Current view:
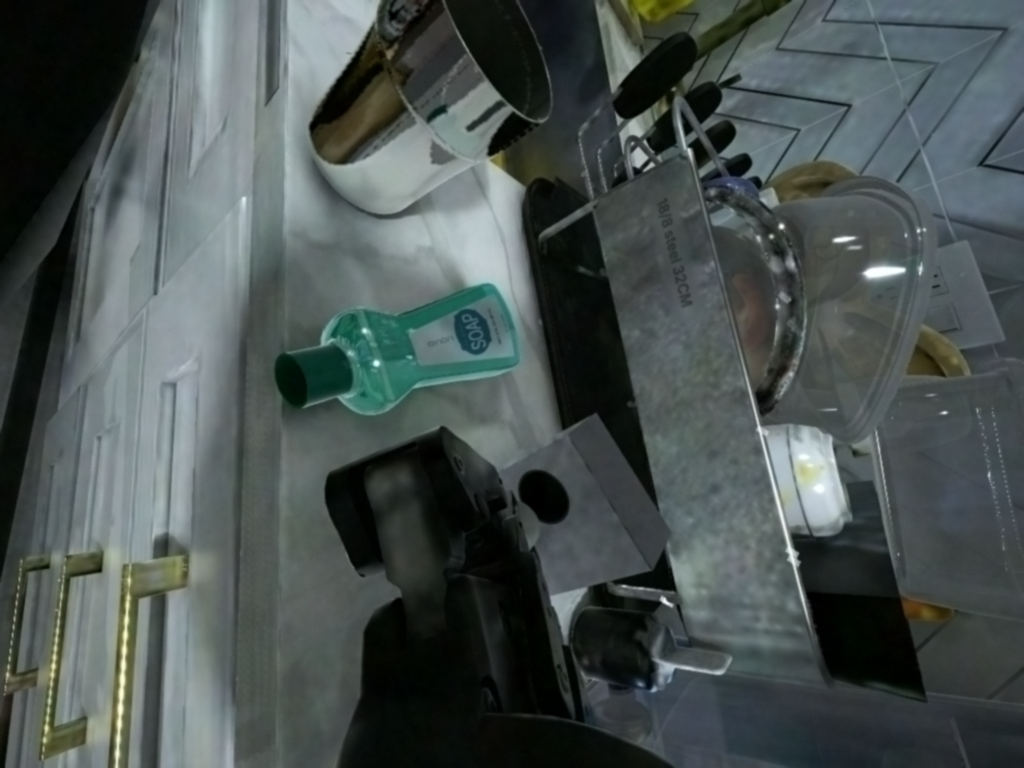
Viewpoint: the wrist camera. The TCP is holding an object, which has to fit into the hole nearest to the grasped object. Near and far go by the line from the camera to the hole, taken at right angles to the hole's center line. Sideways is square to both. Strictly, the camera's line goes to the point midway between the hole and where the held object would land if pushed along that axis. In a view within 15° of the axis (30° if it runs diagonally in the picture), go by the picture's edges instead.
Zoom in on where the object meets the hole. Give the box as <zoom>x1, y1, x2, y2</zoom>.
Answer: <zoom>470, 450, 600, 580</zoom>
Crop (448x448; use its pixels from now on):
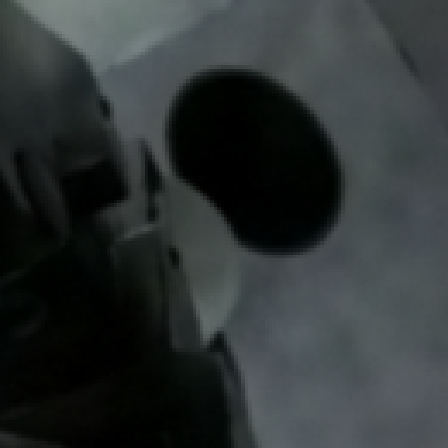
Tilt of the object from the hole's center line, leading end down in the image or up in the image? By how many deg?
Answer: up, 5.9 deg
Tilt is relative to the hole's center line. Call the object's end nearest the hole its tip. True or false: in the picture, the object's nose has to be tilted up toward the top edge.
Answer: False
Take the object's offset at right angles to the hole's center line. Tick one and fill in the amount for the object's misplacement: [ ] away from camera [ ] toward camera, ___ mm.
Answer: Away from camera, 10.5 mm
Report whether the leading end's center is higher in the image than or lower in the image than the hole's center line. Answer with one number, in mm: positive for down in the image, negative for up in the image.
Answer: +0.4
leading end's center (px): (163, 248)
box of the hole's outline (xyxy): [172, 75, 335, 248]
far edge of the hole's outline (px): (201, 208)
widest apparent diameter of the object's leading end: 182 px
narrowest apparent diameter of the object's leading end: 130 px
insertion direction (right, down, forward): [0.55, -0.25, 0.80]
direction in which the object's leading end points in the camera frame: [0.46, -0.29, 0.84]
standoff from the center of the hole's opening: 11.6 mm
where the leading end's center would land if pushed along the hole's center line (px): (209, 205)
